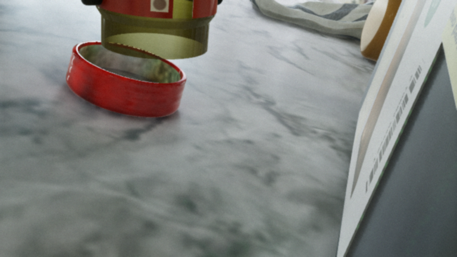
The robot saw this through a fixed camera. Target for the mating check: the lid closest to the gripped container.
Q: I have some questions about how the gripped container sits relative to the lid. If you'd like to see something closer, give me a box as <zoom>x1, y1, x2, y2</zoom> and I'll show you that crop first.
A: <zoom>50, 0, 280, 230</zoom>
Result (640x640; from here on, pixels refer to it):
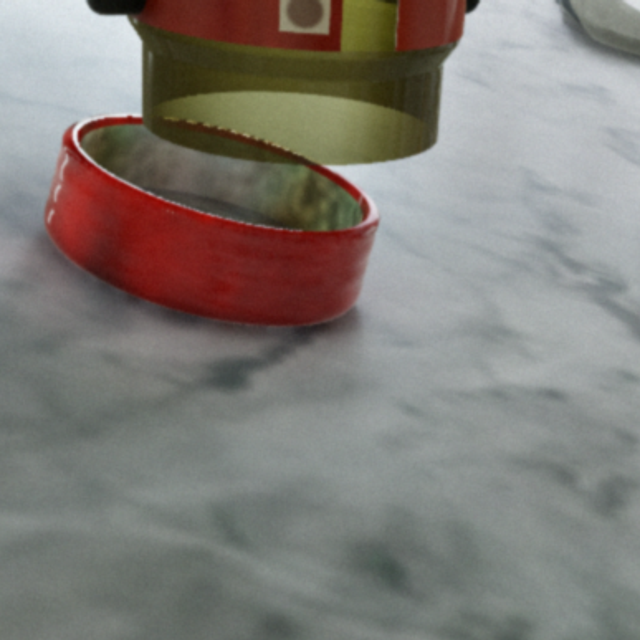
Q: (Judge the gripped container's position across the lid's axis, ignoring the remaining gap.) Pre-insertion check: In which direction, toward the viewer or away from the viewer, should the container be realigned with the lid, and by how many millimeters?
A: Toward the viewer, 2.8 mm
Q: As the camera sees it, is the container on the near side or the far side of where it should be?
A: the far side
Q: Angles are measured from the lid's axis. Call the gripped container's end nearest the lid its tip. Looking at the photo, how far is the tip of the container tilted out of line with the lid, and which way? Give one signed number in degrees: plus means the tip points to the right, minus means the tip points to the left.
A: 12°
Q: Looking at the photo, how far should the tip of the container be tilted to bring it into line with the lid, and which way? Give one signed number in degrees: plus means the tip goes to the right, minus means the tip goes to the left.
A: -12°
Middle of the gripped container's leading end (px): (292, 126)
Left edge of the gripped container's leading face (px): (143, 115)
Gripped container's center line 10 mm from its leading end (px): (295, 53)
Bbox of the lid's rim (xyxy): [77, 115, 369, 230]
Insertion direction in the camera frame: [-0.31, 0.88, 0.35]
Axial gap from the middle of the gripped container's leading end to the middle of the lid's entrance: 7.8 mm
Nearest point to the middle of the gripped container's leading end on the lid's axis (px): (241, 116)
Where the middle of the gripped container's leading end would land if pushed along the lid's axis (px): (278, 178)
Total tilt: 12 degrees
